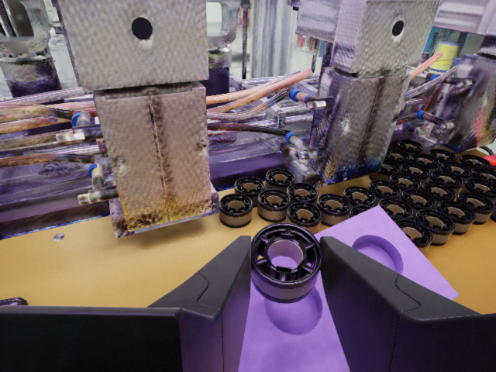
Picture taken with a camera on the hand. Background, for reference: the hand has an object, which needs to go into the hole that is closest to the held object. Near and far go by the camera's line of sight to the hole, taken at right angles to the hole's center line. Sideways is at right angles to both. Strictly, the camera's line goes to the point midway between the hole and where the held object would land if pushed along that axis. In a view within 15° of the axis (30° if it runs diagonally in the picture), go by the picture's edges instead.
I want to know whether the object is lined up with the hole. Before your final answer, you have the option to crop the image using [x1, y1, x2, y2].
[160, 180, 350, 370]
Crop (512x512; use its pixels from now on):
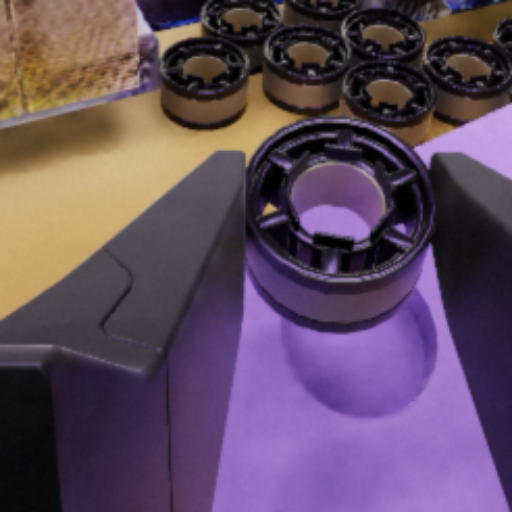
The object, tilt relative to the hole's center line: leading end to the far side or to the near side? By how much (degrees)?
near side, 4°
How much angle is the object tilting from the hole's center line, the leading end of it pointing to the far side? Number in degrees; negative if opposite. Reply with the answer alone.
-4
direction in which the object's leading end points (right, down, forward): [0.01, 0.71, 0.71]
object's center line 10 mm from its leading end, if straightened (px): (344, 216)
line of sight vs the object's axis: 30°
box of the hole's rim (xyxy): [280, 254, 438, 418]
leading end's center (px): (331, 245)
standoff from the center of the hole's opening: 29.3 mm
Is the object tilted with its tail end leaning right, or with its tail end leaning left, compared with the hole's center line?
left
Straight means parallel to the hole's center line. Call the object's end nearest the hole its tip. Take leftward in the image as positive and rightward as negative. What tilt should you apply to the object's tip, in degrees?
8°
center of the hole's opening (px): (359, 331)
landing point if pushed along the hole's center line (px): (302, 311)
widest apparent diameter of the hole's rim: 171 px
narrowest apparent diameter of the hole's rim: 150 px
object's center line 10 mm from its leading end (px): (336, 207)
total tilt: 9°
